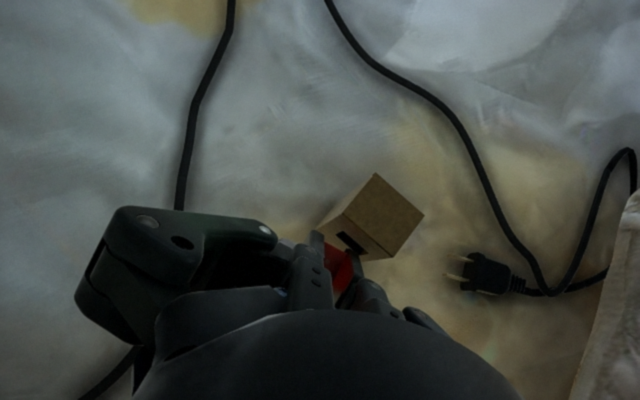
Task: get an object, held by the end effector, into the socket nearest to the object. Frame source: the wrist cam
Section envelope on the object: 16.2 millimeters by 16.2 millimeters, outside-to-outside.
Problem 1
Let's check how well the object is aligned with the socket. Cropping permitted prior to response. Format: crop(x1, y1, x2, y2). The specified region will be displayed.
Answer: crop(300, 180, 400, 280)
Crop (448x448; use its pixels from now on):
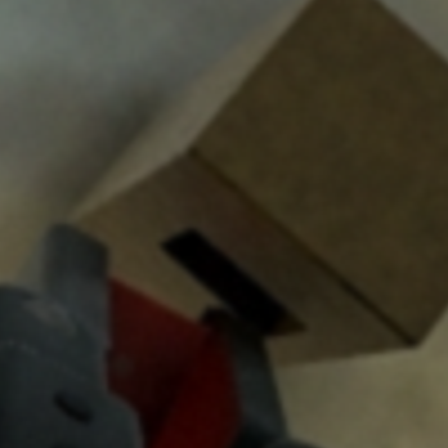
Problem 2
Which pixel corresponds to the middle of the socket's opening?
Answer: (230, 285)
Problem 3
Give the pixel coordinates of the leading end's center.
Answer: (138, 305)
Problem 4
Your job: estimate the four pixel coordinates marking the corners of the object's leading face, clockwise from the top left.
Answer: (60, 279), (89, 260), (223, 333), (183, 346)
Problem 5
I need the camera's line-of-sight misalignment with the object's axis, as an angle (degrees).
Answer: 78 degrees
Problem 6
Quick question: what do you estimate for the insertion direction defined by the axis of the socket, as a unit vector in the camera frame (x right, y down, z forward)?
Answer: [0.63, -0.73, 0.28]
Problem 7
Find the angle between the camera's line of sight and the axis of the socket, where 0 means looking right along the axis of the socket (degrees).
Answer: 76 degrees
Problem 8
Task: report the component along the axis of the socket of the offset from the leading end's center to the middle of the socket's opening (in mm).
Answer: 9.8 mm
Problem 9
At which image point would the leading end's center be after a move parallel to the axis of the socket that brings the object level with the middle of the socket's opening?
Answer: (193, 238)
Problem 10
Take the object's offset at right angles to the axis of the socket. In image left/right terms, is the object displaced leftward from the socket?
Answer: Yes
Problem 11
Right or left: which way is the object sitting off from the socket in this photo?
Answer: left
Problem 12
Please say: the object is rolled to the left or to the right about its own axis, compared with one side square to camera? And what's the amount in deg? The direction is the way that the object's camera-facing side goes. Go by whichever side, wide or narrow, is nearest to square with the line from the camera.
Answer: right, 9 degrees
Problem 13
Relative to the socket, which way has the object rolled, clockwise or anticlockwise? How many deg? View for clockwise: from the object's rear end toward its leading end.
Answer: anticlockwise, 1 degree
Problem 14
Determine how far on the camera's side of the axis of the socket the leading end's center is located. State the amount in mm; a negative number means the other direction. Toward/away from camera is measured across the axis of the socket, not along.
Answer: 6.1
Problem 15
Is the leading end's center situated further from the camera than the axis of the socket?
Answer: no
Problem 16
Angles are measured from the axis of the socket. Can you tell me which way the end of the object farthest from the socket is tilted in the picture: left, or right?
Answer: Right
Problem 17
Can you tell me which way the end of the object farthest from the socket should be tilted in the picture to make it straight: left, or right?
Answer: Left
